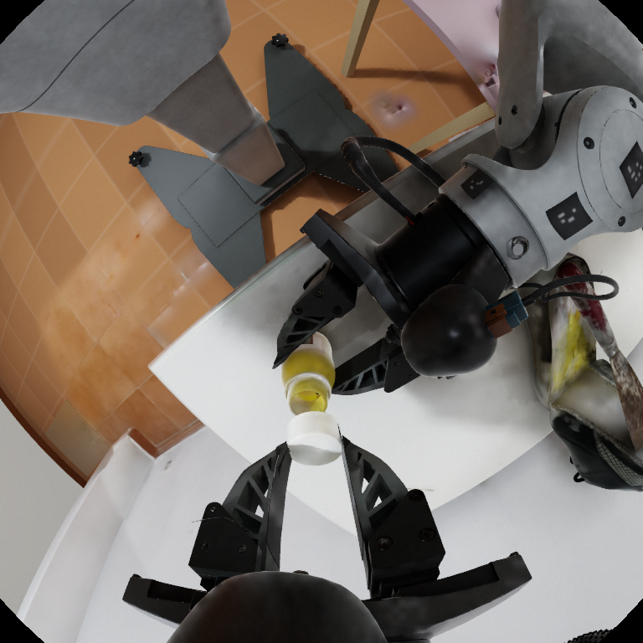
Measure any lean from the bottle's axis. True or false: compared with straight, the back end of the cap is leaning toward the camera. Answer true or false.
false
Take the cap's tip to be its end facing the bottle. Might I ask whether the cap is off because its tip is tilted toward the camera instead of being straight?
Yes
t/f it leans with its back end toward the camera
false
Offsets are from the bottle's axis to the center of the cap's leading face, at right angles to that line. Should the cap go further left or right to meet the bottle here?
left
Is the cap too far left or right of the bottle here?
right
